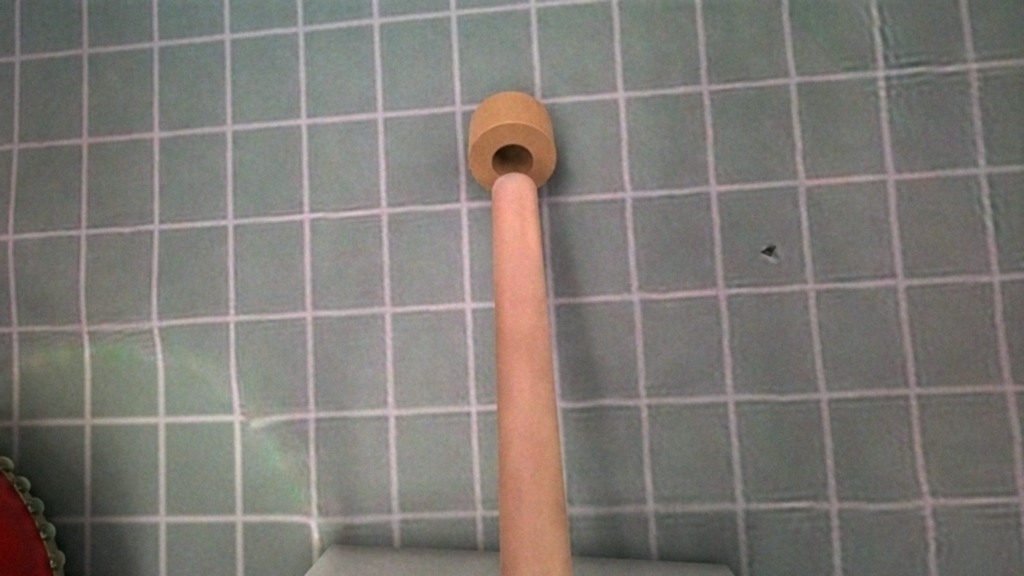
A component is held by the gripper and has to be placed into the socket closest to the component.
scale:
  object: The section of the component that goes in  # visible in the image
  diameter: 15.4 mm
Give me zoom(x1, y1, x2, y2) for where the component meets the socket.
zoom(340, 30, 620, 310)
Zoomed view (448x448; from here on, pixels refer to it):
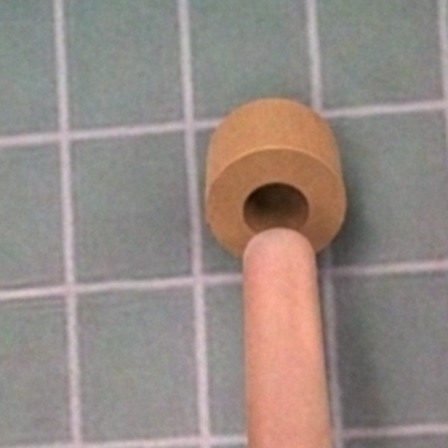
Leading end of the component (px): (278, 246)
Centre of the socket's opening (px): (276, 211)
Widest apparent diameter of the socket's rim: 66 px
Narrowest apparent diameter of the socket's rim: 56 px
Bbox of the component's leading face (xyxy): [247, 223, 308, 267]
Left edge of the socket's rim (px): (242, 214)
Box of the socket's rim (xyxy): [242, 182, 309, 238]
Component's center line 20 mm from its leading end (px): (282, 318)
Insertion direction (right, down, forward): [-0.04, -0.80, 0.59]
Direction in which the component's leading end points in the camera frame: [-0.04, -0.86, 0.50]
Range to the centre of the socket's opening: 16.7 cm
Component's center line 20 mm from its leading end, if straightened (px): (282, 311)
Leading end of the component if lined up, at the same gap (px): (279, 266)
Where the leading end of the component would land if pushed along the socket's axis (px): (274, 191)

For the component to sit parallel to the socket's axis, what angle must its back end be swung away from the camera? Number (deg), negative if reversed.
-6

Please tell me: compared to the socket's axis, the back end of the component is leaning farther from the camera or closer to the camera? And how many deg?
6° farther

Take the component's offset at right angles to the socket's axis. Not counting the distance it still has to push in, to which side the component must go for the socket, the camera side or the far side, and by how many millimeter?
To the far side, 5.8 mm.

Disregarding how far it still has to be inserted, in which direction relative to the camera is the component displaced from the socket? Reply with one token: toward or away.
toward
